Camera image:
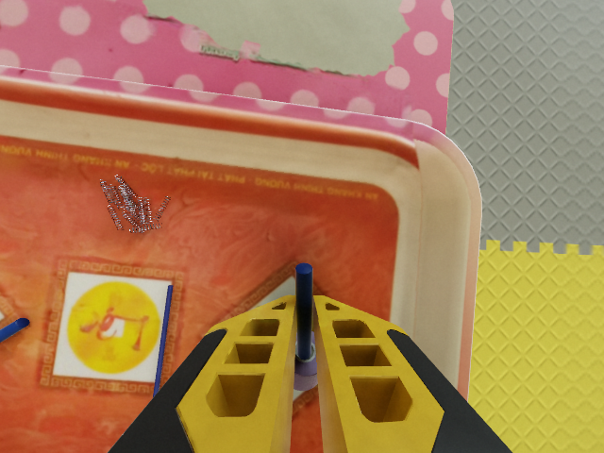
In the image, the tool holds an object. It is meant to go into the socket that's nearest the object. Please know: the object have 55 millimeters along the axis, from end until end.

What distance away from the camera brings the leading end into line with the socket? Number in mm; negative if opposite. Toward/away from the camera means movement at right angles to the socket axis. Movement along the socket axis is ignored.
2
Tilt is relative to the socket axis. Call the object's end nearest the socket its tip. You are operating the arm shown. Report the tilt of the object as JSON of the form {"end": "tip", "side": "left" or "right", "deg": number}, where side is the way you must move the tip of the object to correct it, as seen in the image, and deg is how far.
{"end": "tip", "side": "left", "deg": 7}
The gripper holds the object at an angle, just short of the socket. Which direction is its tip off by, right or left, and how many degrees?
Right, 7 degrees
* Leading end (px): (304, 353)
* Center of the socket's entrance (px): (304, 349)
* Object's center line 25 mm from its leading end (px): (304, 320)
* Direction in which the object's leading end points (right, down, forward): [0.01, 0.88, 0.48]
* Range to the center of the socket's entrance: 12.5 cm
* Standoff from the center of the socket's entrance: 2 mm
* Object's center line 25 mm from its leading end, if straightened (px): (311, 320)
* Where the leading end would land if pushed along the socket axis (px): (304, 354)
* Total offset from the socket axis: 2 mm
